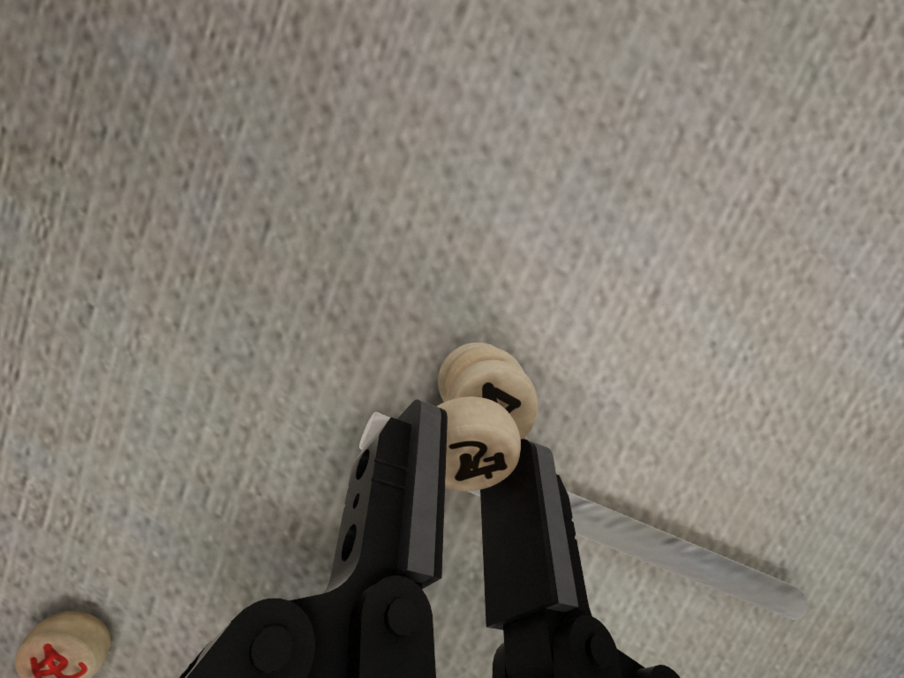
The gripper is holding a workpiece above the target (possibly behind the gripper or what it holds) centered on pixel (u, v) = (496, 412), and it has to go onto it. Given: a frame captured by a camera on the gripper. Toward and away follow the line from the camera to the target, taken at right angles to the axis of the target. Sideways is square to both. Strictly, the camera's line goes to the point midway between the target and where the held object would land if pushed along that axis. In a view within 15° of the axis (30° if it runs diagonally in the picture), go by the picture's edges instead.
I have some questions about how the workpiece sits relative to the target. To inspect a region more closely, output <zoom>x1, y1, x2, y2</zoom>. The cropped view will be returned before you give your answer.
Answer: <zoom>350, 300, 590, 540</zoom>
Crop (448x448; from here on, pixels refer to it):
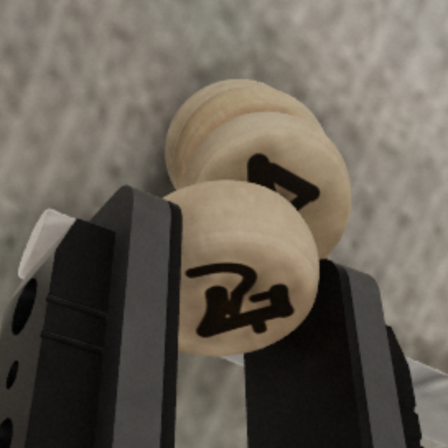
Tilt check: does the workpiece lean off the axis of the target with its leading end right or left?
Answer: Right
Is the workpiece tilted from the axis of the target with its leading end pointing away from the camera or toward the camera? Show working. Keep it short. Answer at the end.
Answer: Leading end at [217, 238]
10 mm back along its center line: [225, 296]
If it were straight, that would be at [229, 270]
The difference has a component of 25.4 px away from the camera
At about 7.21 px/mm, that's 25.4 / 7.21 = 3.5 mm
Its rear end leans asin(3.5 / 10) = 20° that way, so its leading end points toward the camera
Final answer: Toward
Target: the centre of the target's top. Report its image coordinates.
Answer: [273, 210]
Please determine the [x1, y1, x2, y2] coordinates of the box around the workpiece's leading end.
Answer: [130, 174, 303, 294]
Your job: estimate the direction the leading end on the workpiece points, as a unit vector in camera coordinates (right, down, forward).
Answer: [-0.07, -0.59, 0.80]
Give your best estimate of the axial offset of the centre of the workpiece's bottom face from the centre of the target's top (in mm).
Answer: 5.5
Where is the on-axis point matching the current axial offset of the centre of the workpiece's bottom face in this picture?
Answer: [281, 225]
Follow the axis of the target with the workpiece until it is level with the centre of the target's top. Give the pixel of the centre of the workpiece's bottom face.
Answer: [211, 222]
